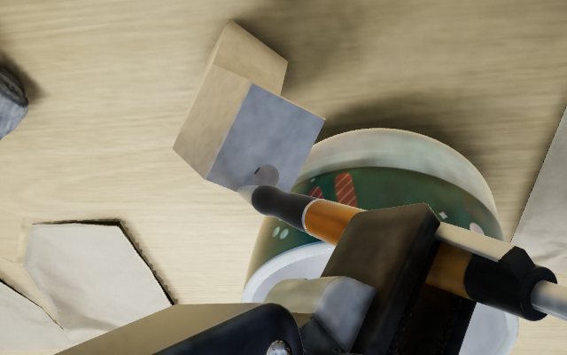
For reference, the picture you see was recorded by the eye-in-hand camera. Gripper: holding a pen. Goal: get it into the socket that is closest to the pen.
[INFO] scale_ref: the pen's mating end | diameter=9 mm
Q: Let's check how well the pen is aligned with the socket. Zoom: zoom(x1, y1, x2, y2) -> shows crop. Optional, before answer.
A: zoom(200, 140, 320, 260)
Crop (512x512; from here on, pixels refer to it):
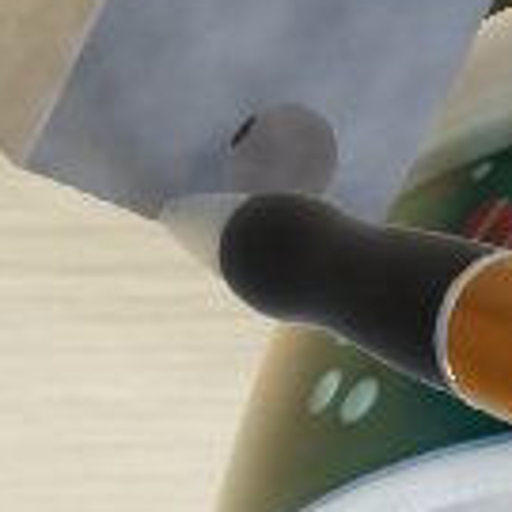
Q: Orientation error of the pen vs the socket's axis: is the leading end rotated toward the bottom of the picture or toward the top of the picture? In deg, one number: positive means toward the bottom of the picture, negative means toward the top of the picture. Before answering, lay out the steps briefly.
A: Leading end at (172, 215)
50 mm back along its center line: (487, 324)
If it were straight, that would be at (435, 442)
The difference has a component of 102.8 px toward the top of the picture
At about 13.45 px/mm, that's 102.8 / 13.45 = 7.6 mm
Its rear end leans asin(7.6 / 50) = 9° that way, so its leading end points toward the bottom of the picture
Answer: 9
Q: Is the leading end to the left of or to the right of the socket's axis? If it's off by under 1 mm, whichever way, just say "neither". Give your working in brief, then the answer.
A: Leading end at (172, 215), socket at (282, 161)
Gap along the axis ≈ 1.5 mm
Pushed straight in, it lands at (166, 209)
Its miss has a component of 117.6 px to the left
Scale that way ≈ 11.0 px/mm
Offset = 117.6 / 11.0 = 10.7 mm
Answer: left
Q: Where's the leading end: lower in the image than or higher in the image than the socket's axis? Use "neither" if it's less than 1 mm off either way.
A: lower
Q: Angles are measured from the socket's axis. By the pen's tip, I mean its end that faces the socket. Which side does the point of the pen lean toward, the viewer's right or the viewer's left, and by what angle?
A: The viewer's left, 5°
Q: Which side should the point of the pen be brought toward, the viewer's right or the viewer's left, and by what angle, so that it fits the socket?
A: The viewer's right, 5°
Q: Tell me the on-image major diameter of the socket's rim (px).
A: 122
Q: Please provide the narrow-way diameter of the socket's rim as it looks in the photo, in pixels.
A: 105
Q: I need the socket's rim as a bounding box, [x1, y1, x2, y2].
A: [225, 103, 337, 219]
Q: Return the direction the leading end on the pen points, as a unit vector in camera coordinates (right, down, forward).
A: [-0.49, -0.13, 0.86]
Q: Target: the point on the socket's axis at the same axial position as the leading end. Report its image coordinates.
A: (289, 166)
